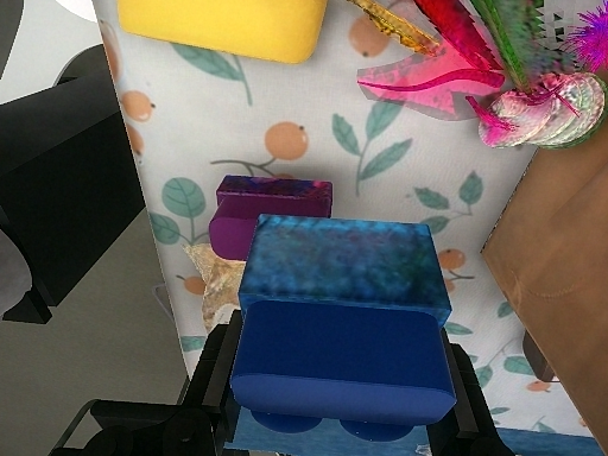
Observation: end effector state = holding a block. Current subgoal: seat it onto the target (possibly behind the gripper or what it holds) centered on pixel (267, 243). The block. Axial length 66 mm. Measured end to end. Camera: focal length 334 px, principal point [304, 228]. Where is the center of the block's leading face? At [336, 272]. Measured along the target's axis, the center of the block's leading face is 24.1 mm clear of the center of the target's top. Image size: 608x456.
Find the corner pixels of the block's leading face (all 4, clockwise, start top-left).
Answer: [258, 213], [430, 223], [395, 317], [268, 308]
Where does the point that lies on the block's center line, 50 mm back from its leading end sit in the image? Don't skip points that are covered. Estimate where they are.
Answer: [334, 395]
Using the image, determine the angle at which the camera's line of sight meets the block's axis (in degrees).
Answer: 51 degrees
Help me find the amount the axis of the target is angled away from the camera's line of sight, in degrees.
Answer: 39 degrees
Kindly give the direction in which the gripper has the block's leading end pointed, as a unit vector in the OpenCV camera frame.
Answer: [0.08, -0.69, 0.72]
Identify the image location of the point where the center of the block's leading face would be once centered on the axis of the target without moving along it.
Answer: [258, 276]
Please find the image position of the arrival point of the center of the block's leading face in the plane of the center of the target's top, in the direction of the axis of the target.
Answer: [336, 238]
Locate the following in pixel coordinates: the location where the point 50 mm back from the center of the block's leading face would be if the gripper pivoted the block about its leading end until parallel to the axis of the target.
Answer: [336, 384]
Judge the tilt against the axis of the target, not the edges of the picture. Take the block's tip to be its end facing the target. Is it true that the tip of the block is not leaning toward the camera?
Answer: No
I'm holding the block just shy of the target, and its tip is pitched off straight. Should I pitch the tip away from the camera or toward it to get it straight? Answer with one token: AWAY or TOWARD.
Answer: AWAY
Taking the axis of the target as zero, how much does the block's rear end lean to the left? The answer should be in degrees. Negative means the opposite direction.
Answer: -1
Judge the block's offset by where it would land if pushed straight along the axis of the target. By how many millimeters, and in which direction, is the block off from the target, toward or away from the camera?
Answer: 8.1 mm toward the camera
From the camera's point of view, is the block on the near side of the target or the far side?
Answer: The near side.
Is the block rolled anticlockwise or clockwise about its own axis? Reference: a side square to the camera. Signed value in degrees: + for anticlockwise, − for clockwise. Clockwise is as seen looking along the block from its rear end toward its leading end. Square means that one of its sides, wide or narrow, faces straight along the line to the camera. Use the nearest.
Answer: -4
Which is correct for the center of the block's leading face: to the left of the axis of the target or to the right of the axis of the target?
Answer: right
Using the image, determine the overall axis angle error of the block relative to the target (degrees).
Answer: 8 degrees
